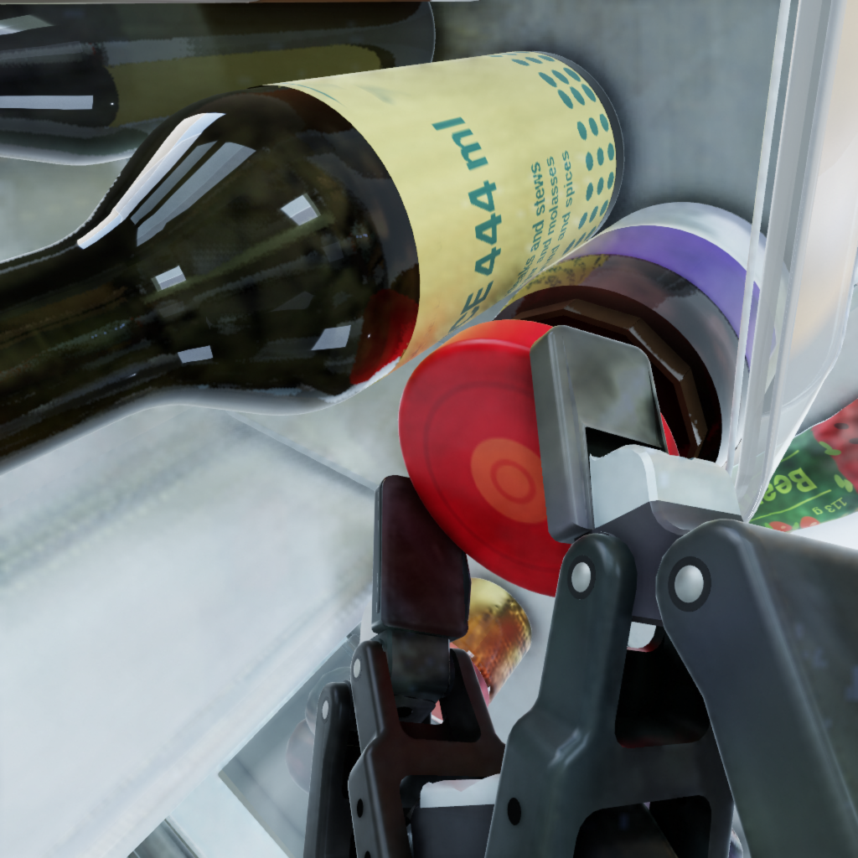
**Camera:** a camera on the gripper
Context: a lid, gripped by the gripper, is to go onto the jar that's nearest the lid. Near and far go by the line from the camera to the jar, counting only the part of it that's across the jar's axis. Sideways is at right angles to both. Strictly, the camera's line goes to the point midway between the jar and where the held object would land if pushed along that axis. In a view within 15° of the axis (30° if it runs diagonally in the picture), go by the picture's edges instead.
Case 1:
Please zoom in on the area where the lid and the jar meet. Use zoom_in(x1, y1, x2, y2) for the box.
zoom_in(340, 230, 760, 650)
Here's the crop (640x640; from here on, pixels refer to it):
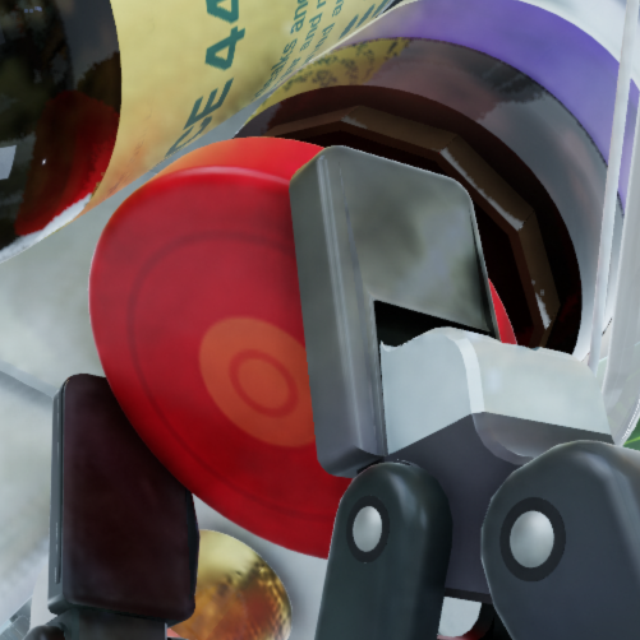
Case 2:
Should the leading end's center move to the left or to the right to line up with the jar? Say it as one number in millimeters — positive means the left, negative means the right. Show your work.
Leading end at (302, 343), jar at (351, 300)
Gap along the axis ≈ 15.4 mm
Pushed straight on, it lands at (348, 297)
Its miss has a component of 4.7 px to the left
Scale that way ≈ 6.53 px/mm
Offset = 4.7 / 6.53 = 0.7 mm
Final answer: -0.7
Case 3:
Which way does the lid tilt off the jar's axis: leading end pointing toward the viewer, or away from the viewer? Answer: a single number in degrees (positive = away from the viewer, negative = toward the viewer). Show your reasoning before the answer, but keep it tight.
If it were straight, the lid would be seen about 41° from end-on
It's seen about 45° from end-on
Its back end leans 45 - 41 = 4° away from the viewer, so its leading end points toward the viewer
Final answer: -4
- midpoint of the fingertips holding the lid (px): (220, 265)
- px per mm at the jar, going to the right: 6.5
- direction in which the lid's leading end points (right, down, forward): [0.59, -0.48, 0.65]
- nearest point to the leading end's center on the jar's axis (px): (305, 347)
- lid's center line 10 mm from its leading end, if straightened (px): (268, 377)
